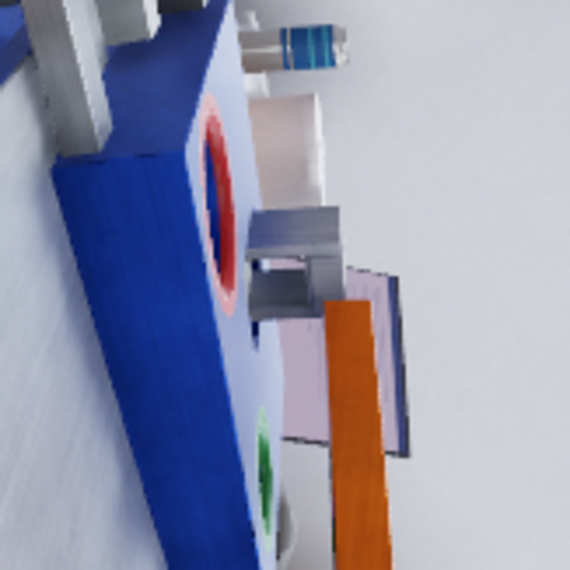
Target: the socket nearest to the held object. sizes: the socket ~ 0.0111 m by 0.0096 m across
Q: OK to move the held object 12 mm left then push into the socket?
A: No. Swing the held object's tail end 2.6 degrees left and 17.9 degrees towards the camera, pivoting on its leading end. Roll it 4.1 degrees counterclockwise, as seen from its tail end. Then make that move, and slide it straight in.
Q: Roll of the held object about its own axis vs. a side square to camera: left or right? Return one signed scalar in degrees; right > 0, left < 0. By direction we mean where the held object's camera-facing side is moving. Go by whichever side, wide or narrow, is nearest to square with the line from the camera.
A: 4.0
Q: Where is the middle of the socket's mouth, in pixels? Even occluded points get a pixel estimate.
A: [275, 283]
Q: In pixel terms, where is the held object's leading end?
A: [346, 306]
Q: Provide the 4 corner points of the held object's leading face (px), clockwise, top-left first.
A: [323, 297], [371, 297], [369, 315], [322, 316]
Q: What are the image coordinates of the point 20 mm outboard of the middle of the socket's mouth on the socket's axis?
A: [270, 349]
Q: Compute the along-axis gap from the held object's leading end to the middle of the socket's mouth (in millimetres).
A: 6
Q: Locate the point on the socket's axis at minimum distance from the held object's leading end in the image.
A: [273, 302]
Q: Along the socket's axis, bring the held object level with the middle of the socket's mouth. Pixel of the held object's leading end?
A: [346, 287]
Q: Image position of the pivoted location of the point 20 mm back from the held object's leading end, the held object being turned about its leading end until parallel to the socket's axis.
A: [348, 377]
